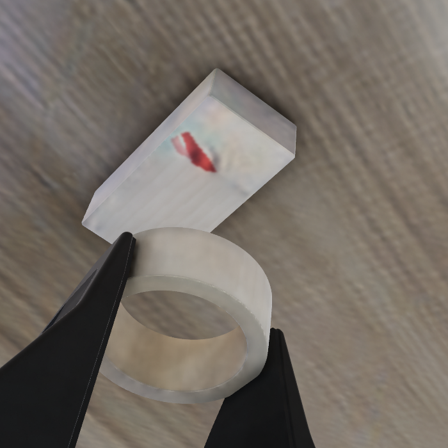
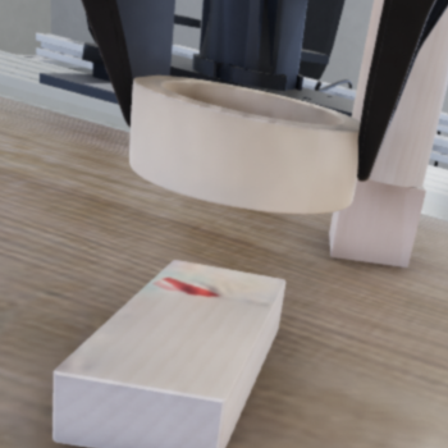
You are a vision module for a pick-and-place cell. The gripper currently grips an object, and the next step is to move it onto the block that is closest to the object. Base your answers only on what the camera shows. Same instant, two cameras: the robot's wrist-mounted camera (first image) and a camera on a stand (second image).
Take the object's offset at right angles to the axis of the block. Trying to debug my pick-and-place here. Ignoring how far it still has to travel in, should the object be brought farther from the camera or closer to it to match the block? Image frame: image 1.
Closer

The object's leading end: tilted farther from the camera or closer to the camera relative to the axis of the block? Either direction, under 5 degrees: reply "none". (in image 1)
none

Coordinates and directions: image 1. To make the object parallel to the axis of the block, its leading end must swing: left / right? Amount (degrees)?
1.0 degrees right
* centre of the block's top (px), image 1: [182, 193]
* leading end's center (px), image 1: [184, 292]
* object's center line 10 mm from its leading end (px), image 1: [177, 326]
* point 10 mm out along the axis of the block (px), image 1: [175, 217]
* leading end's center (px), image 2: [246, 180]
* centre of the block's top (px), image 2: [194, 314]
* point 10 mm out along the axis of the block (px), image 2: [197, 271]
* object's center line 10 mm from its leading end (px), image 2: [252, 129]
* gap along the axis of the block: 30.7 mm
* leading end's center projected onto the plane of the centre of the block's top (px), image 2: [232, 321]
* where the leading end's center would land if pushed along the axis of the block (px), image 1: [206, 208]

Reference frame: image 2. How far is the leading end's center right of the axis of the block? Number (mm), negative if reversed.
7.9

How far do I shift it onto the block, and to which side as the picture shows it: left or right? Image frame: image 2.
7.9 mm to the left
